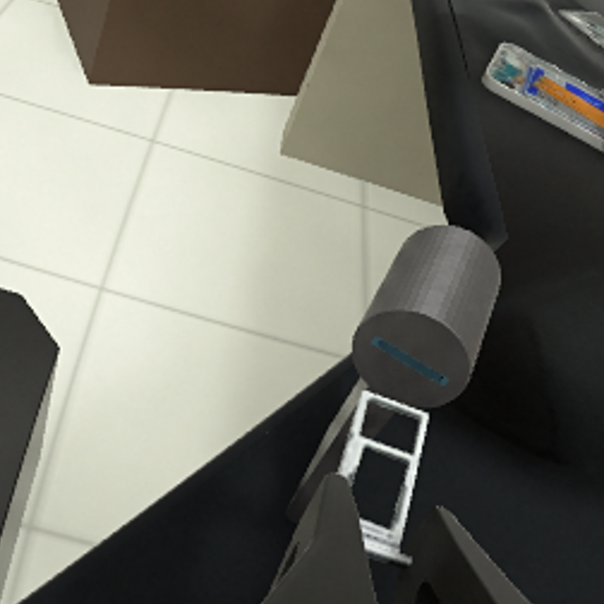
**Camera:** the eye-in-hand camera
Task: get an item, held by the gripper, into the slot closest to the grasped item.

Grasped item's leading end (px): [395, 402]
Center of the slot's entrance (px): [409, 361]
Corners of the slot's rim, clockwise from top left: [380, 338], [444, 376], [439, 383], [375, 345]
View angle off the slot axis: 40°
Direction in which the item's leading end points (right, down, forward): [0.22, -0.76, 0.61]
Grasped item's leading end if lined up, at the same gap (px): [392, 402]
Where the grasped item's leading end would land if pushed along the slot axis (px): [413, 361]
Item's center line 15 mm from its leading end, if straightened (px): [373, 452]

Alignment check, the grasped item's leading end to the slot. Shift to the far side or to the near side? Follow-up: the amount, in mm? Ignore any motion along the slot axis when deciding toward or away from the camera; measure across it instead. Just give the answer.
0.3 mm to the far side

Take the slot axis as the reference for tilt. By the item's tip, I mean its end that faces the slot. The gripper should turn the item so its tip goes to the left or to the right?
So the tip goes to the right.

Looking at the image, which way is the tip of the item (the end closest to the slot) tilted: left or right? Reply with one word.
left

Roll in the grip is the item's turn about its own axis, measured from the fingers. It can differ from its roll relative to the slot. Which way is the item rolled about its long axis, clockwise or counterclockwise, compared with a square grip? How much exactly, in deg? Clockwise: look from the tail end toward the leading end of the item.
0°

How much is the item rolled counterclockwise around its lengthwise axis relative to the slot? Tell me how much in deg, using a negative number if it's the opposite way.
0

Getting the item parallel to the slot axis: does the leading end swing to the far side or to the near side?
Far side
